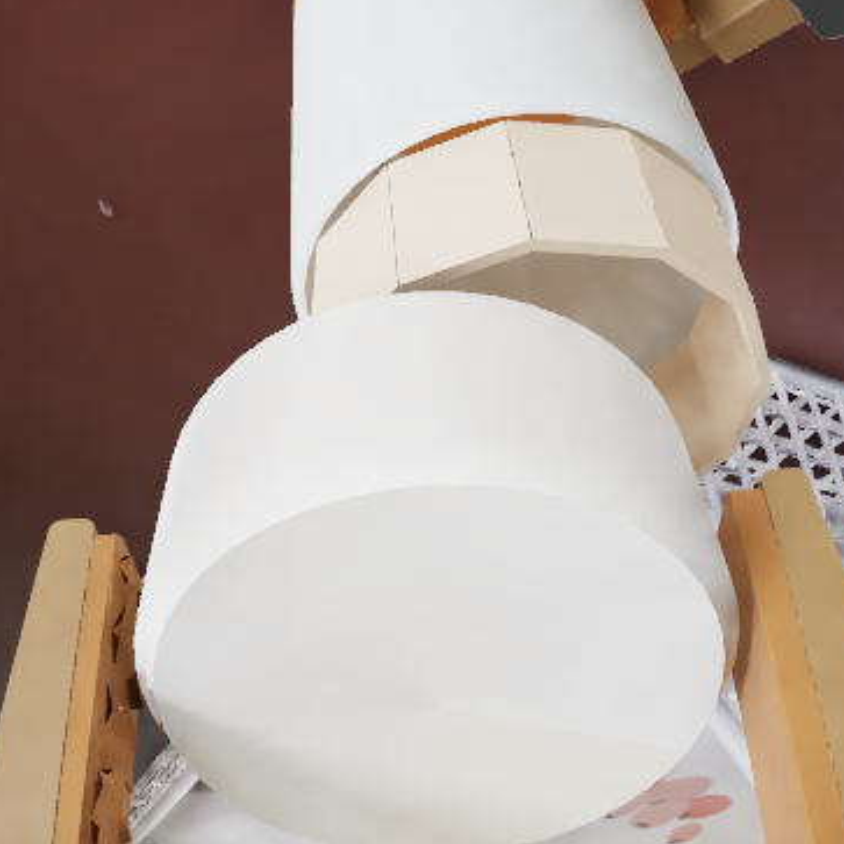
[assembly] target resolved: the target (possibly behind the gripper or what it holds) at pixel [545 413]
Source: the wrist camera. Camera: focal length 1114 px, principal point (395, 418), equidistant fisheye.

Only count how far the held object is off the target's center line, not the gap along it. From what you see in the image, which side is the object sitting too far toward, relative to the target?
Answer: The left
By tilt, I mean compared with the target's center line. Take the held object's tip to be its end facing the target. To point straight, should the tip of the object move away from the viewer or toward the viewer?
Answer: toward
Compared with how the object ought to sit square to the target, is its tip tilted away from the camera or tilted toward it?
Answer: Away from the camera
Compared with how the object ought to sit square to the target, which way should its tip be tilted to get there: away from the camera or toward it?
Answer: Toward it
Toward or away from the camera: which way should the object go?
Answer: Toward the camera
